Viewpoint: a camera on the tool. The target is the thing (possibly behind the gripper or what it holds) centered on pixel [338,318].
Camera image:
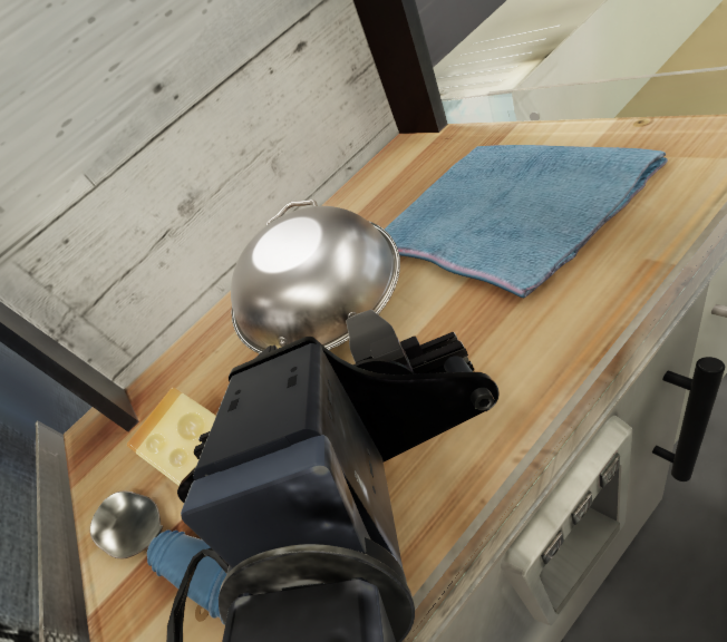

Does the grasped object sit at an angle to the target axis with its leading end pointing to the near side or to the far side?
far side
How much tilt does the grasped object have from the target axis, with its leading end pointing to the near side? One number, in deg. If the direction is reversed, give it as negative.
-7
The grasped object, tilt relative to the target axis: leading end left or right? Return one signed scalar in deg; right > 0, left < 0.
-1
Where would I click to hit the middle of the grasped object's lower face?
[314, 280]
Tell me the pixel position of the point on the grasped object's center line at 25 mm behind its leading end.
[294, 247]
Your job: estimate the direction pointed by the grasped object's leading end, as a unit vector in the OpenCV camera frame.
[0.42, 0.57, 0.70]
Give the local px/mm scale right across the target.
1.7
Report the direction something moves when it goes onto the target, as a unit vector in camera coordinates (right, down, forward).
[0.48, 0.63, 0.61]
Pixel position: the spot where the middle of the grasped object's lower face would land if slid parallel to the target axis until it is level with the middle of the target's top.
[340, 320]
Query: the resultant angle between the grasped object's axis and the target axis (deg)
7°
